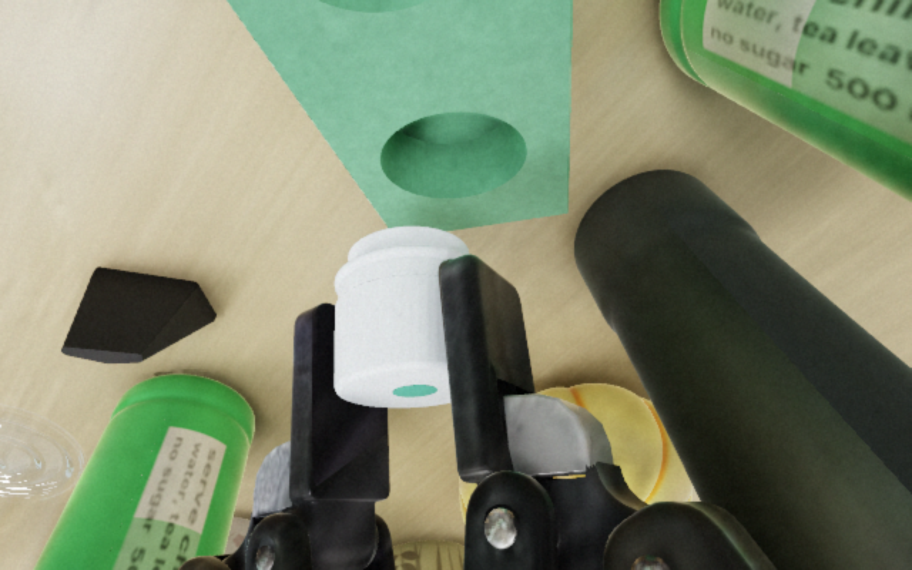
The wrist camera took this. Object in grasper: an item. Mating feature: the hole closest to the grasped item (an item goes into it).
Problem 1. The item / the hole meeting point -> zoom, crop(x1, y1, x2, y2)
crop(150, 50, 640, 540)
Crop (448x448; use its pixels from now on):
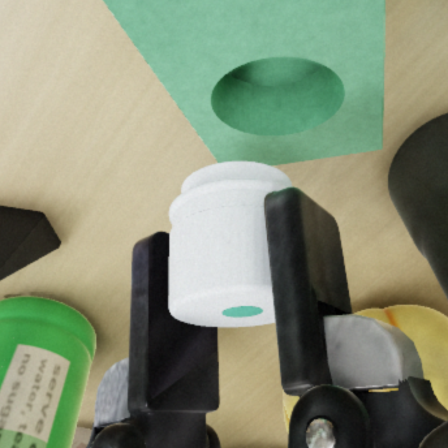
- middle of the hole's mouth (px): [278, 101]
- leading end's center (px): [237, 190]
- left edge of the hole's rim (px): [211, 104]
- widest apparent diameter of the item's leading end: 111 px
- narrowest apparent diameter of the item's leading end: 54 px
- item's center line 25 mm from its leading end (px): [241, 294]
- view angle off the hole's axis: 56°
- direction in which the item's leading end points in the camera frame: [-0.08, -0.90, 0.44]
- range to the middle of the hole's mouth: 12.3 cm
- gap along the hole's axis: 24.2 mm
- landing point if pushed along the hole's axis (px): [234, 102]
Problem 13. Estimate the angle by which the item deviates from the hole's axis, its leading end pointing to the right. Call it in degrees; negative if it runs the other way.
-1
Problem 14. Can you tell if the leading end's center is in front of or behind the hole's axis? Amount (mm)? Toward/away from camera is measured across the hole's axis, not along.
in front, 0.5 mm
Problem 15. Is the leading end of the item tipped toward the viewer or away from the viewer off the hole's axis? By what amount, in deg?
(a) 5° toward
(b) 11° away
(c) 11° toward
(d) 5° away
d
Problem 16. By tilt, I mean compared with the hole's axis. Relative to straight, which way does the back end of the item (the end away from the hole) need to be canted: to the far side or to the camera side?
Far side
